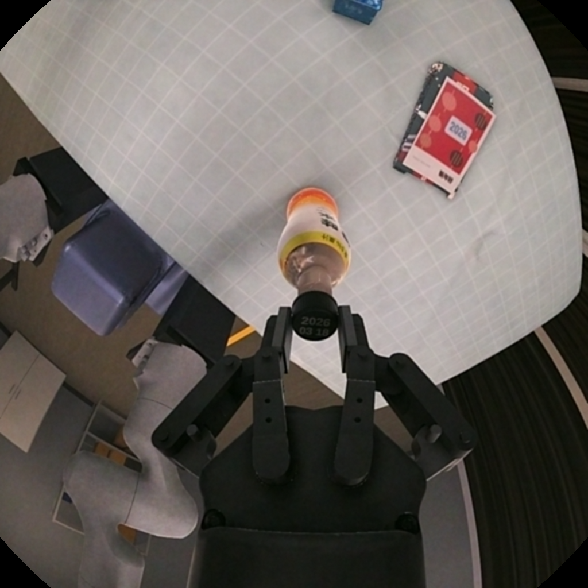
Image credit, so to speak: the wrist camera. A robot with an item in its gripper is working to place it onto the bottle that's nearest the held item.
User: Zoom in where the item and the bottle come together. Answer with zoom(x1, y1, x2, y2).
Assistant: zoom(260, 240, 360, 340)
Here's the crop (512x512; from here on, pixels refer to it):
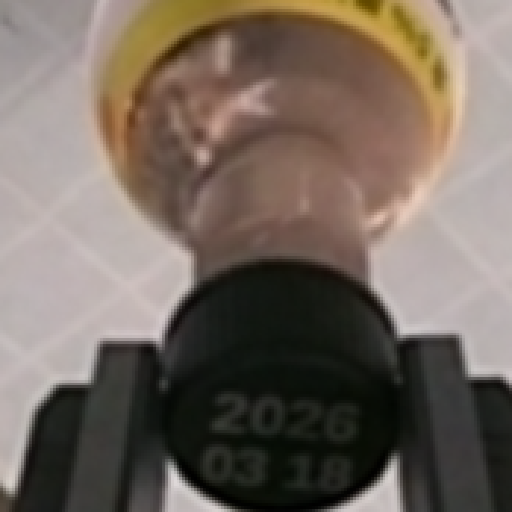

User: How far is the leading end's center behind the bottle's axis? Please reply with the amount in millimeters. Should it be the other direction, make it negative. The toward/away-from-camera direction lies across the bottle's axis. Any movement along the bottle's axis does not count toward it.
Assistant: -3.2

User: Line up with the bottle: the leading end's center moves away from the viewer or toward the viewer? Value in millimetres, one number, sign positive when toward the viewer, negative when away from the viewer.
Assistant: -3.2
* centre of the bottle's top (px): (281, 284)
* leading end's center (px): (280, 352)
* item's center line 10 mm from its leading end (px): (280, 405)
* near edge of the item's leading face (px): (279, 255)
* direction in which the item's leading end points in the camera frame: [0.06, -0.60, 0.80]
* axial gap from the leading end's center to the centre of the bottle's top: 18.5 mm
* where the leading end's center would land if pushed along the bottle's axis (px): (279, 266)
